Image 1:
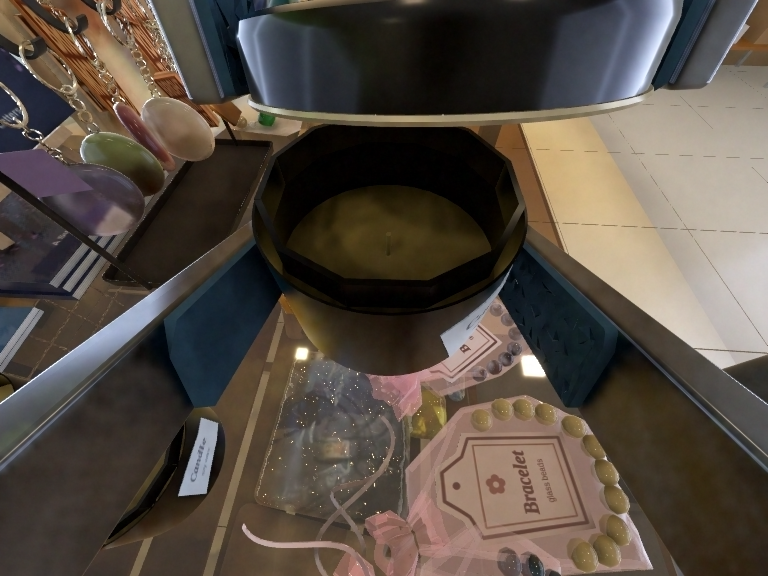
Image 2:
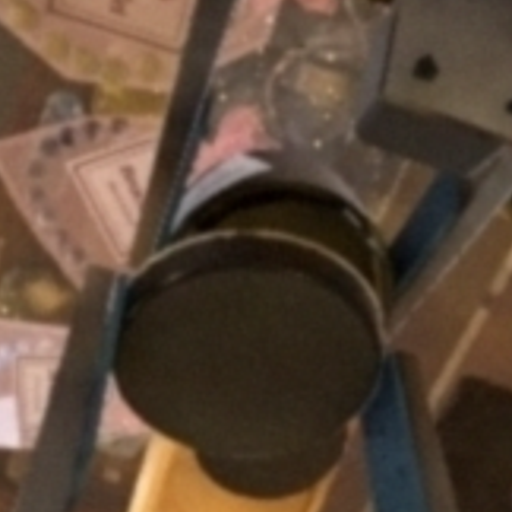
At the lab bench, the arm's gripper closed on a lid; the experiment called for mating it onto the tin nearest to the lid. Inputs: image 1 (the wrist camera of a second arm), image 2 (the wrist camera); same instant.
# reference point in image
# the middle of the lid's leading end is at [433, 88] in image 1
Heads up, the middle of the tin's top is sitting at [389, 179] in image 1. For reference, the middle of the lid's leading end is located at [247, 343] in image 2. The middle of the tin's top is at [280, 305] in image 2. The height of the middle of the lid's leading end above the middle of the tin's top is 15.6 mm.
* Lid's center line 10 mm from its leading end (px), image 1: [437, 17]
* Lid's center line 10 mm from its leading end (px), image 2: [247, 372]
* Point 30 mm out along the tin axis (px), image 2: [293, 356]
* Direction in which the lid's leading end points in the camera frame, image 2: [-0.01, -0.69, 0.72]
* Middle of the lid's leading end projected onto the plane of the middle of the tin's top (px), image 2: [243, 317]
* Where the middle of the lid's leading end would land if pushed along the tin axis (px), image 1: [423, 162]

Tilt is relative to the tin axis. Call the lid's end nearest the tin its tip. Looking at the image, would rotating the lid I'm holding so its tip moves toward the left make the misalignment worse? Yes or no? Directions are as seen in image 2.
No

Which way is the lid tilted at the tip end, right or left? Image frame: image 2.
Right

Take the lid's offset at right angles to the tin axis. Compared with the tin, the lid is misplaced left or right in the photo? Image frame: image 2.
Left

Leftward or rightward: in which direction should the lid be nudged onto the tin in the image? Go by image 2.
Rightward

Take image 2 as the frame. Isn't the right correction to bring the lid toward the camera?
Yes

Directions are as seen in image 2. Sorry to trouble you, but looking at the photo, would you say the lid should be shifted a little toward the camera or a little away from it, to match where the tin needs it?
toward

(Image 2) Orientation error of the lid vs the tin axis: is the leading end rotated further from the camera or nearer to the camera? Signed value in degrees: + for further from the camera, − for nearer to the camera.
-16

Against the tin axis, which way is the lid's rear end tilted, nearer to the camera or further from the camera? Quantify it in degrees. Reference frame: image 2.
16 degrees further

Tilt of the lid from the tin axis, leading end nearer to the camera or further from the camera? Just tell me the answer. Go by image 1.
Nearer

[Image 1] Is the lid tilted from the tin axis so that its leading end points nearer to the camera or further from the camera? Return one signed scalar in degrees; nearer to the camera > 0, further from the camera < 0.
17
